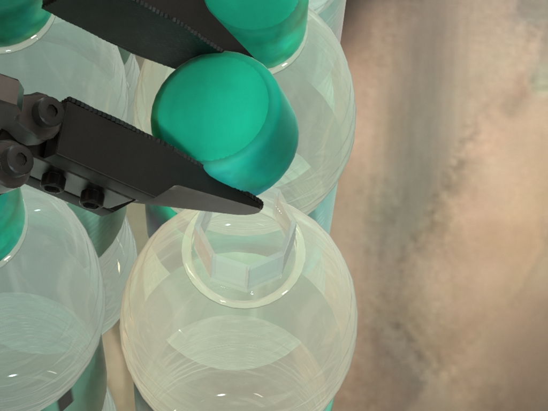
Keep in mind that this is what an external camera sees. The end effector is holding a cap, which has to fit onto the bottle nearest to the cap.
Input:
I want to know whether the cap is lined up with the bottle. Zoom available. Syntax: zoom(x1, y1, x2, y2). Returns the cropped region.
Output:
zoom(60, 30, 370, 340)
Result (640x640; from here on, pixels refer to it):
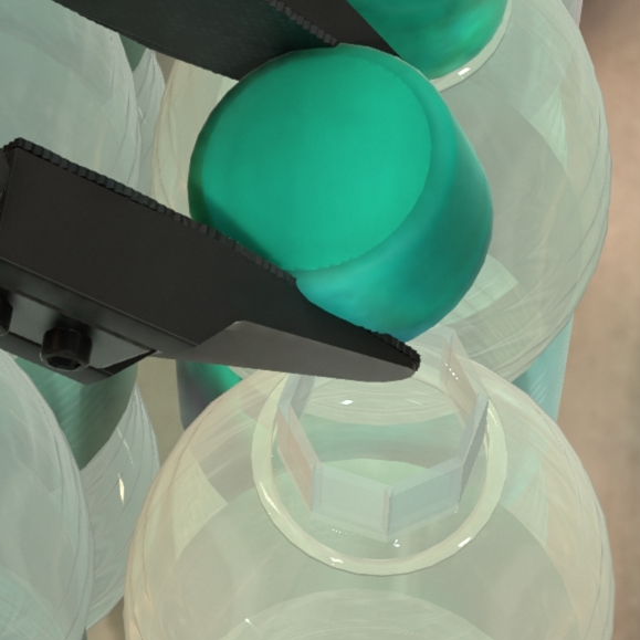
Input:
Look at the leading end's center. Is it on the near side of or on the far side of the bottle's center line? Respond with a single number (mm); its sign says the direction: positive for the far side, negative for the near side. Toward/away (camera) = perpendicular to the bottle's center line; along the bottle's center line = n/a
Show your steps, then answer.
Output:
Leading end at (360, 231), bottle at (383, 399)
Gap along the axis ≈ 37.0 mm
Pushed straight on, it lands at (353, 371)
Its miss has a component of 26.5 px to the far side
Scale that way ≈ 7.52 px/mm
Offset = 26.5 / 7.52 = 3.5 mm
Answer: 3.5
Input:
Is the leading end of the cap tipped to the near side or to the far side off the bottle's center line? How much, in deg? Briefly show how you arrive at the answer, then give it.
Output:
Leading end at (360, 231)
10 mm back along its center line: (335, 192)
If it were straight, that would be at (363, 189)
The difference has a component of 3.1 px to the near side
At about 8.11 px/mm, that's 3.1 / 8.11 = 0.4 mm
Its tail end leans asin(0.4 / 10) = 2° that way, so its leading end points to the far side
Answer: far side, 2 deg
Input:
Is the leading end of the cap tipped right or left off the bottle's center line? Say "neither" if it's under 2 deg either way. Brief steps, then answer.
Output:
Leading end at (360, 231)
10 mm back along its center line: (335, 192)
If it were straight, that would be at (363, 189)
The difference has a component of 27.1 px left
At about 9.16 px/mm, that's 27.1 / 9.16 = 3.0 mm
Its tail end leans asin(3.0 / 10) = 17° that way, so its leading end points right
Answer: right
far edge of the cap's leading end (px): (367, 107)
